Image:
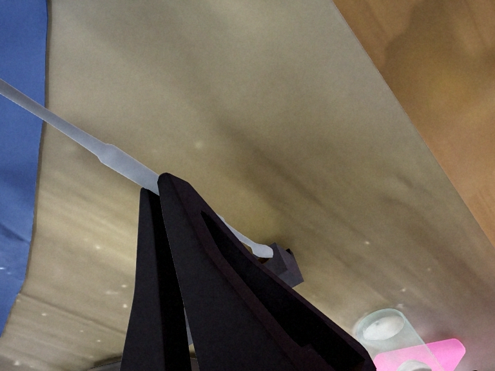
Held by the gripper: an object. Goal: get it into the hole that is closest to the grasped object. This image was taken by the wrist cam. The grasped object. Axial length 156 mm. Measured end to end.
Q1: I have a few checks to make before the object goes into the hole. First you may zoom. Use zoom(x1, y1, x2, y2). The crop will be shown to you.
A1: zoom(240, 190, 340, 290)
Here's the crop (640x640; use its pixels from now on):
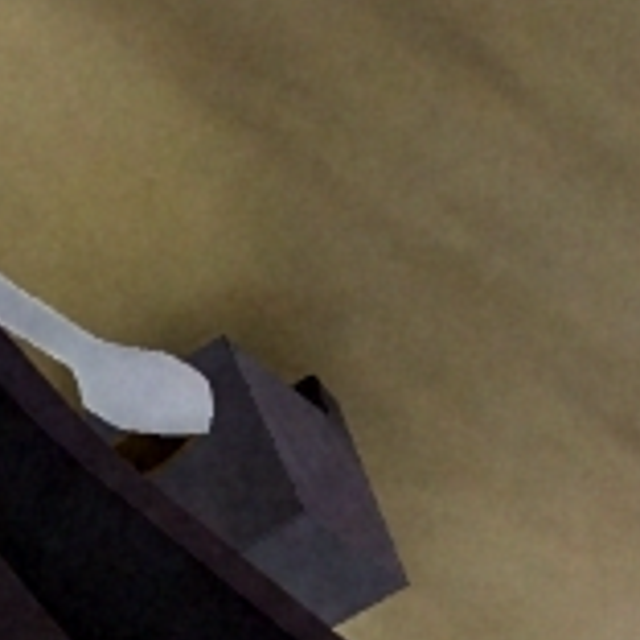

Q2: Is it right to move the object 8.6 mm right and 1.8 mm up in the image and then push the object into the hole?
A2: Not yet. That move goes the wrong way. Shift the object 8.6 mm left and 1.8 mm up in the image. Then guide it straight in.
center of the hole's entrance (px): (144, 450)
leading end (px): (206, 430)
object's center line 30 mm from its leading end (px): (23, 312)
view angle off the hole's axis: 29°
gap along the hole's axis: 7.7 mm
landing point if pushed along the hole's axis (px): (245, 457)
